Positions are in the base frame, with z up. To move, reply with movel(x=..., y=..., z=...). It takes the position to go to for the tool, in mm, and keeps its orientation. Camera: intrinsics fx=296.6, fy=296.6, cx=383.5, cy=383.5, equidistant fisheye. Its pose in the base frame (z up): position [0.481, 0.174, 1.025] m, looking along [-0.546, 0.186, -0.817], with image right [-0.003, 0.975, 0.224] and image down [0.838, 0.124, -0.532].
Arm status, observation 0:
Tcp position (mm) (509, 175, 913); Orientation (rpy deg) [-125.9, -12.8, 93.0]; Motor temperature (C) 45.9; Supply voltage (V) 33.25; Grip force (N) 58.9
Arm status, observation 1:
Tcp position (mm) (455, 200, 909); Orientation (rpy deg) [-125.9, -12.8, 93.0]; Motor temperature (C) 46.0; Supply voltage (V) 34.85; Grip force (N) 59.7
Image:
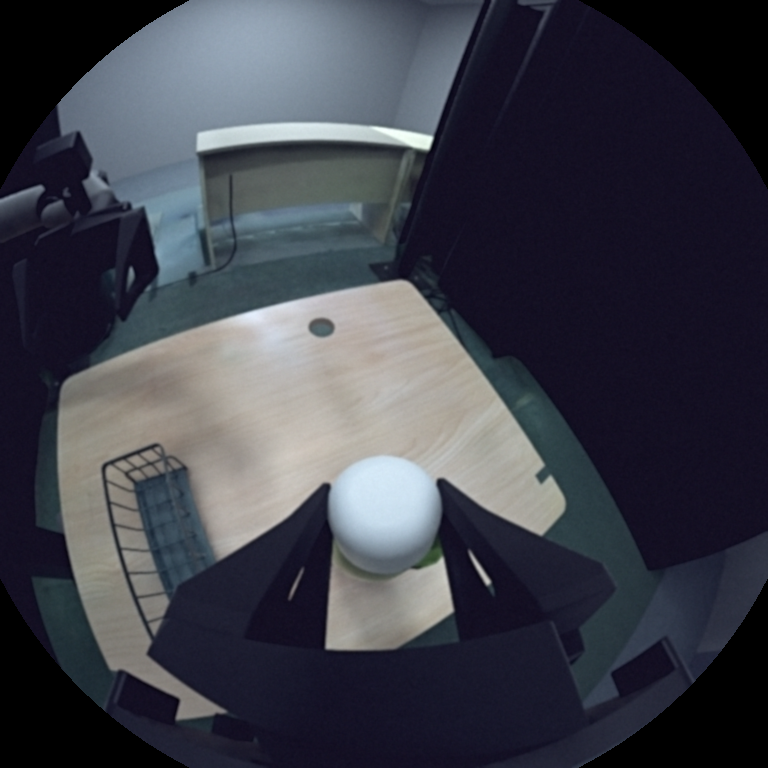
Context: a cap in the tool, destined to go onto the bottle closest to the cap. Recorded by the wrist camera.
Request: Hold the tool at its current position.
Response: movel(x=455, y=200, z=909)

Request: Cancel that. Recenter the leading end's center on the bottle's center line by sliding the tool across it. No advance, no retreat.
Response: movel(x=456, y=217, z=909)

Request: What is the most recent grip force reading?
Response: 59.7 N
